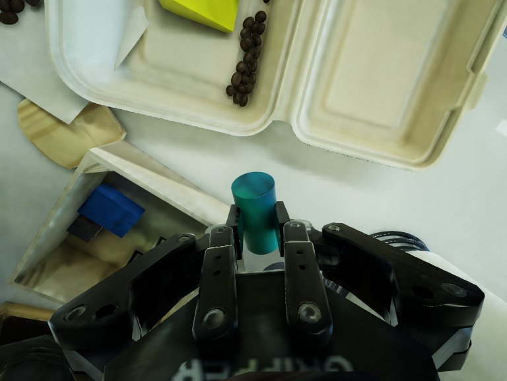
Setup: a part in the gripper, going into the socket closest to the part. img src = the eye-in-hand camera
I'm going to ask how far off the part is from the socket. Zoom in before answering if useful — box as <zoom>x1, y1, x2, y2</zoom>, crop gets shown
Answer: <zoom>170, 140, 360, 330</zoom>
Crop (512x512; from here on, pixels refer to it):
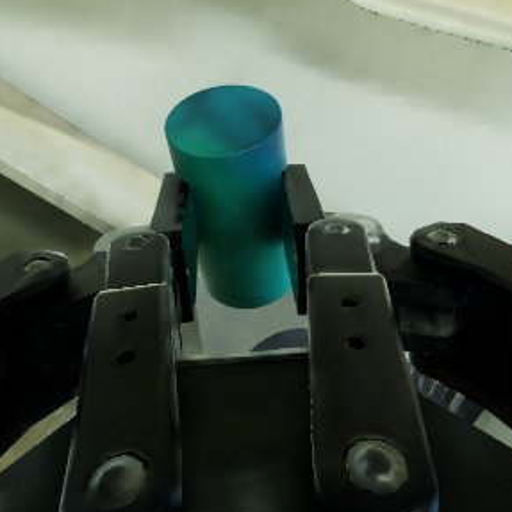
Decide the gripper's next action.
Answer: Tilt the part's rear end 11 deg left and 20 deg away from the camera, pivoting on its leading end. Move the part 5.1 mm left and 4.0 mm toward the camera. Then slide it straight in.
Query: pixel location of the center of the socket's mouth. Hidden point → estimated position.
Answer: (283, 369)
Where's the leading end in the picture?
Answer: (249, 269)
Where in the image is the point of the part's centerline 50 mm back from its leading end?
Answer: (226, 144)
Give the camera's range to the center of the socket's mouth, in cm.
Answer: 20.7 cm
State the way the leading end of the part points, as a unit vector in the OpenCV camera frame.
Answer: [0.14, 0.78, 0.62]
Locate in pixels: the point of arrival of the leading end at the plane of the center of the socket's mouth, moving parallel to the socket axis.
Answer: (293, 354)
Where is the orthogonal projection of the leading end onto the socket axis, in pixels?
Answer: (237, 283)
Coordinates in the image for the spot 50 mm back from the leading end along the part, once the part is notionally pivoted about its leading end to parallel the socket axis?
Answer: (177, 131)
